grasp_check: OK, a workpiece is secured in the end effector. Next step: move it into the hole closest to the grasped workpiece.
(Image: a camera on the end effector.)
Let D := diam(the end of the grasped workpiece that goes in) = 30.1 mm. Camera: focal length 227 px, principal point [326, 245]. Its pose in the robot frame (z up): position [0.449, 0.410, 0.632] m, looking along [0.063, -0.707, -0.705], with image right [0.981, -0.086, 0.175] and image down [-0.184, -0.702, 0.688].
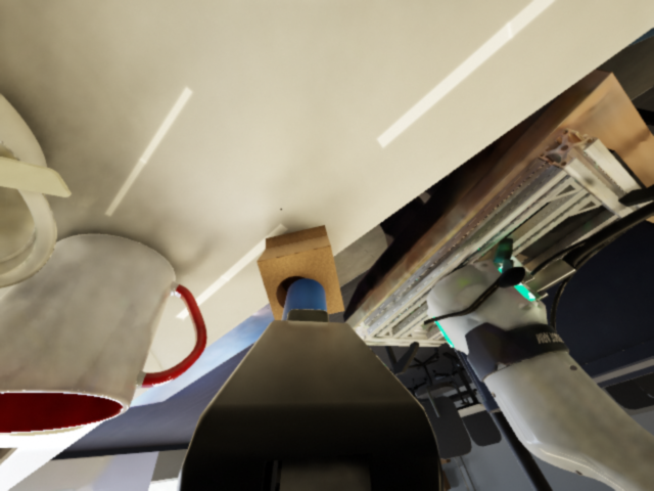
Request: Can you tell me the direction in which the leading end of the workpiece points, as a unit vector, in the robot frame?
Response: [0.07, -0.44, -0.89]
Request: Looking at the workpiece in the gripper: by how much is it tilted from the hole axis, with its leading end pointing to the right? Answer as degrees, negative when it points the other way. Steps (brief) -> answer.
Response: Leading end at [306, 295]
10 mm back along its center line: [306, 302]
If it were straight, that would be at [306, 301]
The difference has a component of 0.2 px to the left
At about 1.36 px/mm, that's 0.2 / 1.36 = 0.1 mm
Its rear end leans asin(0.1 / 10) = 1° that way, so its leading end points to the right
So: 1
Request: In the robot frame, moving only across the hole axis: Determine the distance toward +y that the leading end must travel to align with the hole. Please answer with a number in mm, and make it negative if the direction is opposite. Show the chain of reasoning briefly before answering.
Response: Move to the right ≈ -7.8 mm, along [0.96, -0.21, 0.16]
Move further from the camera ≈ 0.4 mm, along [-0.26, -0.84, 0.47]
y: -7.8 × -0.21 + 0.4 × -0.84 = 1.3 mm
So: 1.3
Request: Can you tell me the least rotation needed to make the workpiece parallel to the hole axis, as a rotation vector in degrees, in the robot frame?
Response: [-3, 1, -1]
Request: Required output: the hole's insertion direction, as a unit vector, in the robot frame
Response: [0.04, -0.50, -0.87]
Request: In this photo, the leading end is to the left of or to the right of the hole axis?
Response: Right
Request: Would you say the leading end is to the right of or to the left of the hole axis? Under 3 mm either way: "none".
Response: Right
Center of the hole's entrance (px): [296, 294]
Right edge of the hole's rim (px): [316, 295]
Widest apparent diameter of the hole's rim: 40 px
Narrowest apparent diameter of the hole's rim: 36 px
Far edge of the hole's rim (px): [295, 312]
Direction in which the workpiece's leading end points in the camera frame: [-0.05, -0.32, 0.95]
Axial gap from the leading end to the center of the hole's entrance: 1.1 mm
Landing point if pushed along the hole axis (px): [306, 294]
